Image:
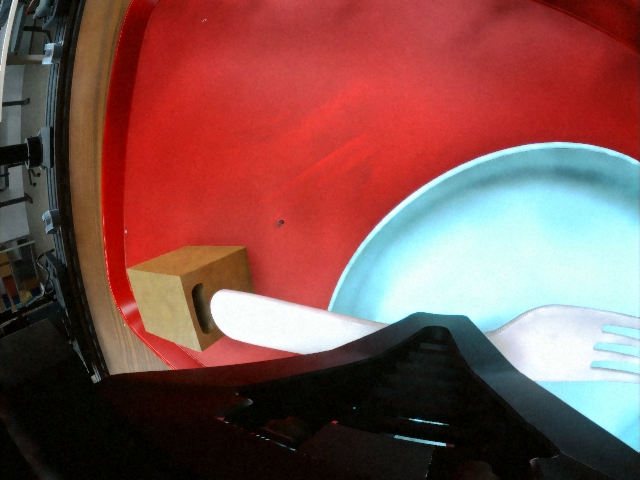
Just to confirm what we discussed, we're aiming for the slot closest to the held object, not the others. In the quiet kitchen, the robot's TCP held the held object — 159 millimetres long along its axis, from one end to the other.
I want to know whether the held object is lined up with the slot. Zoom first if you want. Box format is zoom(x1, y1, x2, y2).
zoom(80, 160, 390, 470)
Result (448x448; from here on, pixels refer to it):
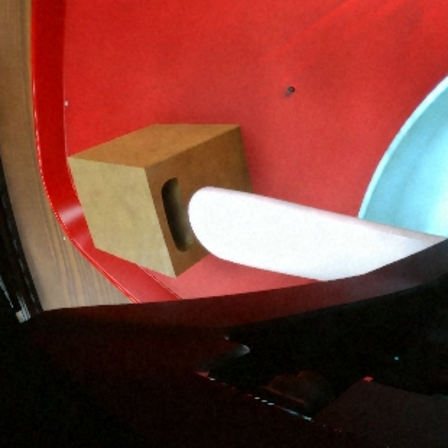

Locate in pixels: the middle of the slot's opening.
[176, 217]

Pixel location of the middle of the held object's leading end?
[193, 219]

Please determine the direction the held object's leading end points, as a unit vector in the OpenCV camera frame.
[-0.88, 0.00, 0.47]

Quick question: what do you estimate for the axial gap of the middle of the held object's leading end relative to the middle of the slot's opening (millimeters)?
14 mm

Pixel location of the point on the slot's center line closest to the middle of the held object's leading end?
[207, 223]

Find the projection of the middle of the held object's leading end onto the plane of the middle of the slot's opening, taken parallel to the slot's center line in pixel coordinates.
[162, 212]

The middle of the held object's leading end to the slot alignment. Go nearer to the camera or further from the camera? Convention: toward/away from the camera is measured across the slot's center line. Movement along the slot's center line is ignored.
Further

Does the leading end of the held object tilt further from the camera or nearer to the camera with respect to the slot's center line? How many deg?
Further, 1°
